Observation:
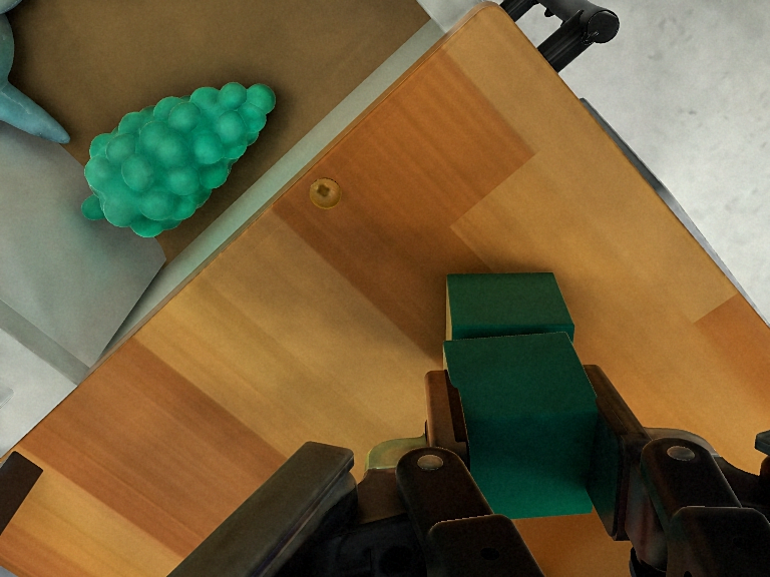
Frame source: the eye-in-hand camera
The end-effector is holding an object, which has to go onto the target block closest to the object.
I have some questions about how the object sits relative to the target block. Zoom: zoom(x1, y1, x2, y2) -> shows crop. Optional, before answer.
zoom(370, 320, 610, 560)
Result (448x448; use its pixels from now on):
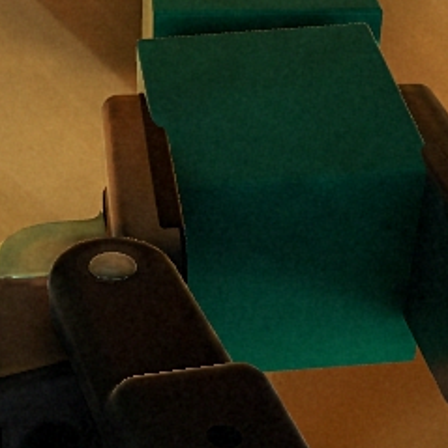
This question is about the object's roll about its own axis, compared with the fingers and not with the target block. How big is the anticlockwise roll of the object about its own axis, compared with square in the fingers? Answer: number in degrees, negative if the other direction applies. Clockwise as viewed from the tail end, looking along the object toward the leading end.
2
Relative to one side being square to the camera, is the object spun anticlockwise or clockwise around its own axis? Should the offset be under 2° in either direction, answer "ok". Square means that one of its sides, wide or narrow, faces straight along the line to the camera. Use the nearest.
clockwise
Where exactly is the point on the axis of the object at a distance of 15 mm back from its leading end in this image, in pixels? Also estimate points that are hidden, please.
(272, 197)
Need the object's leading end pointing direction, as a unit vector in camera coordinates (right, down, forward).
[-0.04, -0.49, 0.87]
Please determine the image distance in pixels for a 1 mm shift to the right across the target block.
7.6
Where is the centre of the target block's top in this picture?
(262, 106)
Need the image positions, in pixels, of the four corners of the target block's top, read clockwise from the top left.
(154, 11), (385, 10), (364, 195), (149, 194)
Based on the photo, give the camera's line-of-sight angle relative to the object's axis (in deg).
39
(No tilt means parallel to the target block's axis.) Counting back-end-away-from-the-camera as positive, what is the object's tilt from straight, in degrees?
3 degrees
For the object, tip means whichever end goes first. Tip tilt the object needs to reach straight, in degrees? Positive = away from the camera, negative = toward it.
+3°
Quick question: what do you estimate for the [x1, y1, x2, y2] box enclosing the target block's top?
[149, 10, 385, 195]
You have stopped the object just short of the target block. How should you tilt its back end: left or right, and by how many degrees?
Left, 3°
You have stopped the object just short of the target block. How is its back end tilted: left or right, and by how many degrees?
Right, 3°
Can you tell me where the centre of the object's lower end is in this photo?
(249, 122)
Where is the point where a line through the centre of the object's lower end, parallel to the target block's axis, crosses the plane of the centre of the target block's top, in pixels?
(246, 106)
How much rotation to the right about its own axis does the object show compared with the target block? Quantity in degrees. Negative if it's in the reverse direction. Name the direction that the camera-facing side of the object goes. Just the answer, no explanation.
-2
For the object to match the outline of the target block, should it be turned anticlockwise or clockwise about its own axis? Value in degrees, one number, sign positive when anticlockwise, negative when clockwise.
-2
